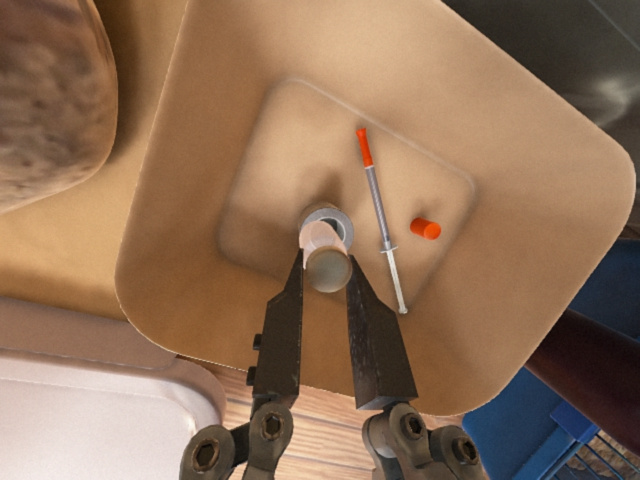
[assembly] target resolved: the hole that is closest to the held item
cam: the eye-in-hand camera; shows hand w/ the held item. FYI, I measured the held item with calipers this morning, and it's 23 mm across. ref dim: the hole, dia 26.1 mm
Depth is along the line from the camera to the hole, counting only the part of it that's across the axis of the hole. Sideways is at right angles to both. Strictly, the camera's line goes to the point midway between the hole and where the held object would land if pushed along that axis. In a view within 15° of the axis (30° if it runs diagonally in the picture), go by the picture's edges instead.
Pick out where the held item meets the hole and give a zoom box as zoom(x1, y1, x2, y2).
zoom(250, 200, 360, 310)
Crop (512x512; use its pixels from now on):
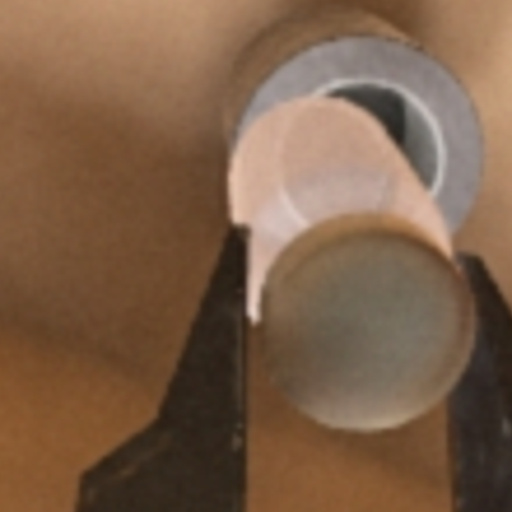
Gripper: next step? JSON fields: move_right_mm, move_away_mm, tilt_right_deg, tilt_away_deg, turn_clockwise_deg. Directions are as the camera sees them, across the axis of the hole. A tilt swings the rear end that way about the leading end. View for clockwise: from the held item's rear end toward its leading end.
{"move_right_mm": 7.0, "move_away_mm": 9.5, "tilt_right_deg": 1, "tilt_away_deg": 0, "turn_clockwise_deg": 0}
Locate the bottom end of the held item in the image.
[314, 176]
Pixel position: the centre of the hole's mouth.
[360, 163]
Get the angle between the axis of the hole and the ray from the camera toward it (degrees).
17.3°
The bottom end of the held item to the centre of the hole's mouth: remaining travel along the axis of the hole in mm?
Hard to tell from this far: roughly 19 to 37 mm. A closer look would help.
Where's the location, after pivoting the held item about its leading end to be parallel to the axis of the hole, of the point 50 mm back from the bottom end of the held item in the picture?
[375, 321]
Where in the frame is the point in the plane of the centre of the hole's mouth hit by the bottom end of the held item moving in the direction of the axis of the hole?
[295, 133]
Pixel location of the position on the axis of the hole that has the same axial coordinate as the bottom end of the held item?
[388, 210]
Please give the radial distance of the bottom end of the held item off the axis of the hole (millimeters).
12 mm
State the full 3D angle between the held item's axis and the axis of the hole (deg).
1.0°
